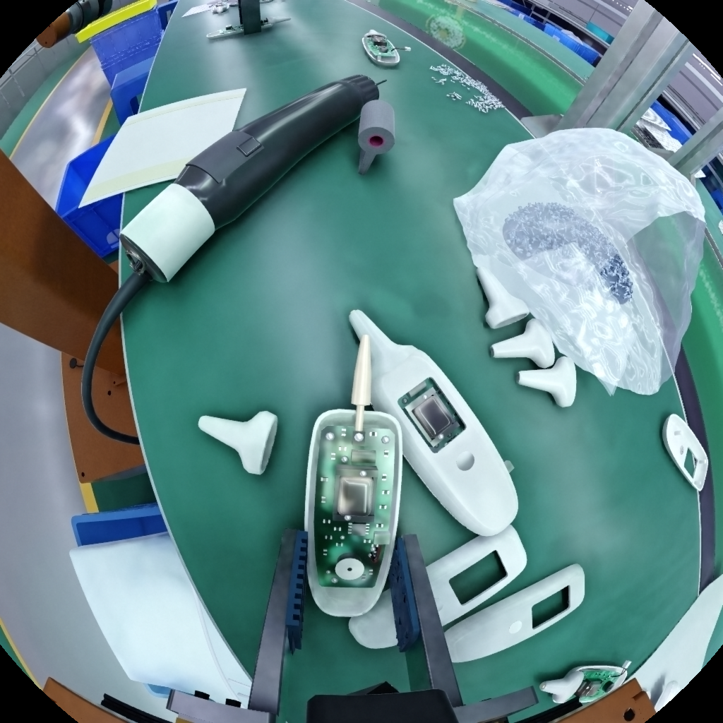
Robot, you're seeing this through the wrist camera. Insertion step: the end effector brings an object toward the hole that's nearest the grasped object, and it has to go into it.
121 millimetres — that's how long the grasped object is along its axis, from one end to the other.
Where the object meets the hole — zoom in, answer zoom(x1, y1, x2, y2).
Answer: zoom(210, 60, 620, 470)
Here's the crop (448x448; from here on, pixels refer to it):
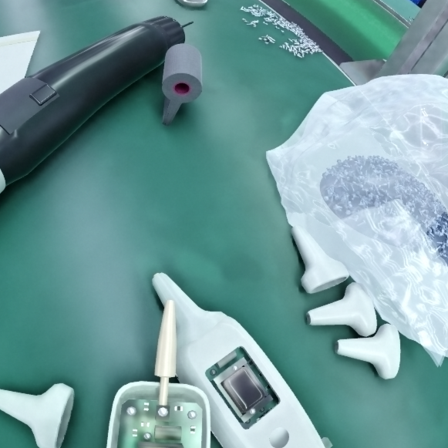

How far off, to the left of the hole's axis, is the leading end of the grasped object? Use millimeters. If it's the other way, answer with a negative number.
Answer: 0.4

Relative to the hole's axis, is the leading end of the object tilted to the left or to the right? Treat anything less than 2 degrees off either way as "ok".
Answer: ok

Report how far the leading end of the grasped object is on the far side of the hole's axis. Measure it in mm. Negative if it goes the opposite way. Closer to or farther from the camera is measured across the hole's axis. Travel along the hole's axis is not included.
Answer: -3.6

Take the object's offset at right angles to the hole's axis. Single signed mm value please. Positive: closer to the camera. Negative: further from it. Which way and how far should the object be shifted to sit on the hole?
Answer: -3.6

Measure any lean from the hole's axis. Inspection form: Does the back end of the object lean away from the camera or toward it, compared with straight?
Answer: The back end leans 11° away from the camera.

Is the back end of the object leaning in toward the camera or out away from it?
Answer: away

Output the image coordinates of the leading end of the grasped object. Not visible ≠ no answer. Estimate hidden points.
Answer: [170, 300]

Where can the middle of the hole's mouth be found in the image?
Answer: [181, 88]

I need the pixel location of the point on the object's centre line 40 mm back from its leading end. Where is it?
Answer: [161, 422]

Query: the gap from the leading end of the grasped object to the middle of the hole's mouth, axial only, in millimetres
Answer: 118.4 mm

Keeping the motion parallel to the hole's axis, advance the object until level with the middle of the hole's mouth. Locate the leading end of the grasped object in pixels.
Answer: [181, 83]

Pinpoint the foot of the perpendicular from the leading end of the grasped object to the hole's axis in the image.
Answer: [171, 304]

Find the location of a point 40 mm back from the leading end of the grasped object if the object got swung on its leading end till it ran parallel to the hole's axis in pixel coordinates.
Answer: [163, 425]
